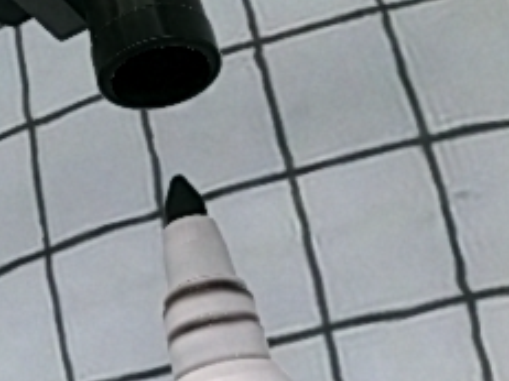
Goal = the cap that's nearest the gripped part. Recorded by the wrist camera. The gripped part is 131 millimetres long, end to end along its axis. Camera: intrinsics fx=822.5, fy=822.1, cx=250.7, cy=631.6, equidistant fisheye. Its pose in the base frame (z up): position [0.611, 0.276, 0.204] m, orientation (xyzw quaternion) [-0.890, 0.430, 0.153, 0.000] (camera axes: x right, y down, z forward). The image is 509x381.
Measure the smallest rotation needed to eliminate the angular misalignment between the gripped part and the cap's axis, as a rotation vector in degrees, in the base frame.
[2, -1, 0]
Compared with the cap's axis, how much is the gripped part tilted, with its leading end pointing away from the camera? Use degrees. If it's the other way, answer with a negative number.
2
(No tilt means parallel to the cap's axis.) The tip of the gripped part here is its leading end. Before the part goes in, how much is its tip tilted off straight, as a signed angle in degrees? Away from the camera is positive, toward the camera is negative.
+2°
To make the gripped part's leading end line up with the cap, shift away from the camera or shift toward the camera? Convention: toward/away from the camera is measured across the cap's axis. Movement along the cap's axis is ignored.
Toward
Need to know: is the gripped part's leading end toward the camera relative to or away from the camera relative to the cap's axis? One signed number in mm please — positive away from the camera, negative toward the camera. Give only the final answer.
7.7
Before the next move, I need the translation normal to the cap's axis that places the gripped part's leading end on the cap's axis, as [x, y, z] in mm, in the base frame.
[2.4, -1.8, 7.2]
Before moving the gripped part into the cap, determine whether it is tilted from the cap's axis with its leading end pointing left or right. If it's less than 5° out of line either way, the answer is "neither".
neither
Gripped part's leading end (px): (177, 177)
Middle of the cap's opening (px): (161, 77)
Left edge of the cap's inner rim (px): (111, 89)
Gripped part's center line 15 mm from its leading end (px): (200, 274)
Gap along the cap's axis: 11.4 mm
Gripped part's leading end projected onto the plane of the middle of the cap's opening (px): (160, 109)
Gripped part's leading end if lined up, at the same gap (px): (178, 146)
